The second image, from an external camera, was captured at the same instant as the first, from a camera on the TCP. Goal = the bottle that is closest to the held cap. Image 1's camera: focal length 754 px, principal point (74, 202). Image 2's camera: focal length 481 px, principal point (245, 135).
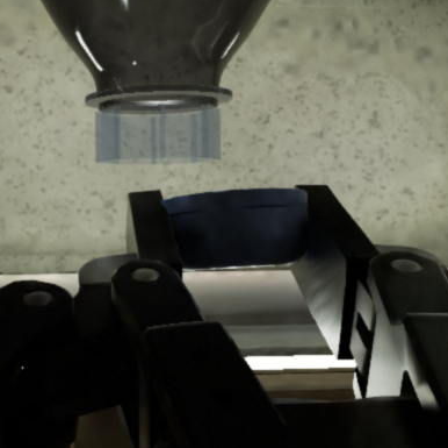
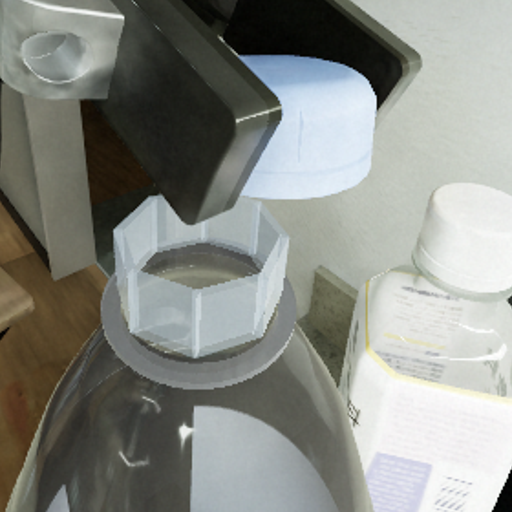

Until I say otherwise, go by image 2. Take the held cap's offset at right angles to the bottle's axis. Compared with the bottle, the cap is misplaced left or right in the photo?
Right
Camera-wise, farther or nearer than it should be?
Farther
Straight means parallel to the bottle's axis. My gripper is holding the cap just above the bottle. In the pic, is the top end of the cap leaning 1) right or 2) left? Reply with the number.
2
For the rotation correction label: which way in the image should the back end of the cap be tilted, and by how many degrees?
Right, 2°
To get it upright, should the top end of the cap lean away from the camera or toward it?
toward
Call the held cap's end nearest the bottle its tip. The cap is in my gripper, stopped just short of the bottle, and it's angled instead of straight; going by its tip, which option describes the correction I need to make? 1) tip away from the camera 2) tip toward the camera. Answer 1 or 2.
1
